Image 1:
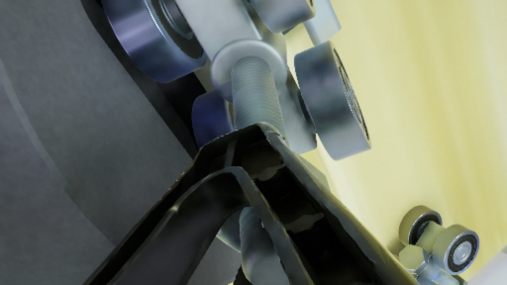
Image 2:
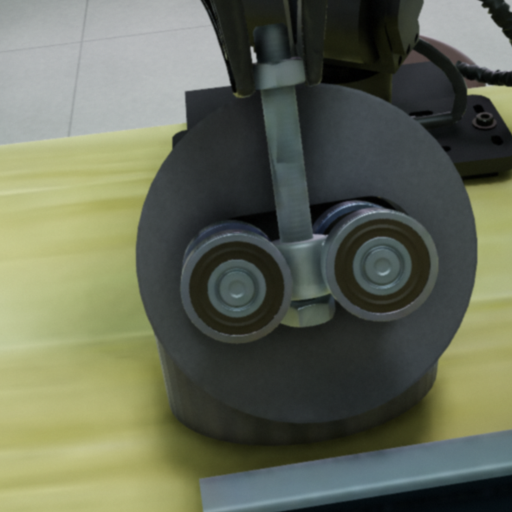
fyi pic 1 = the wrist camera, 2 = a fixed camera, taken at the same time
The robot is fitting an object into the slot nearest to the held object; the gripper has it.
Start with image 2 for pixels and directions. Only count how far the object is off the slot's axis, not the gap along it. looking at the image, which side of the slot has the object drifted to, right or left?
left
